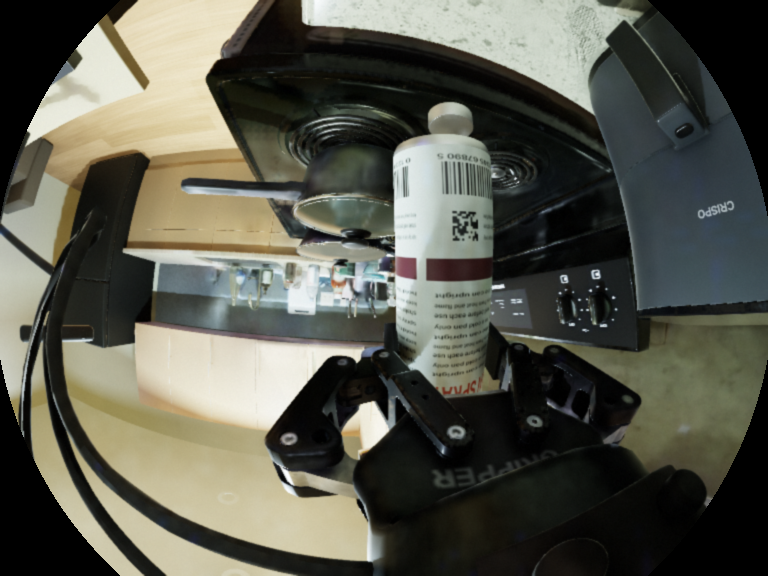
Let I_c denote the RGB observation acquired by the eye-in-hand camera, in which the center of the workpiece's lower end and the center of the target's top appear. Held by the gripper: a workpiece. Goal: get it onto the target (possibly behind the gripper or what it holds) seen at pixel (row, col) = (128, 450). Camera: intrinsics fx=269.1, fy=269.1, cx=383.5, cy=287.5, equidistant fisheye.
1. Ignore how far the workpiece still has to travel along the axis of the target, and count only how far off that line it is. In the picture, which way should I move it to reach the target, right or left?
right

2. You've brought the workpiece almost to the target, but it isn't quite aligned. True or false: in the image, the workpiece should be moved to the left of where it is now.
False

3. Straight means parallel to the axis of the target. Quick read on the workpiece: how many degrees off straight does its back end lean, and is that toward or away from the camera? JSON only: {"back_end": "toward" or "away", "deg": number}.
{"back_end": "away", "deg": 16}

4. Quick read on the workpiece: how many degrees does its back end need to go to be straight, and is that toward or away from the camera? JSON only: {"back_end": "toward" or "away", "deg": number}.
{"back_end": "toward", "deg": 16}
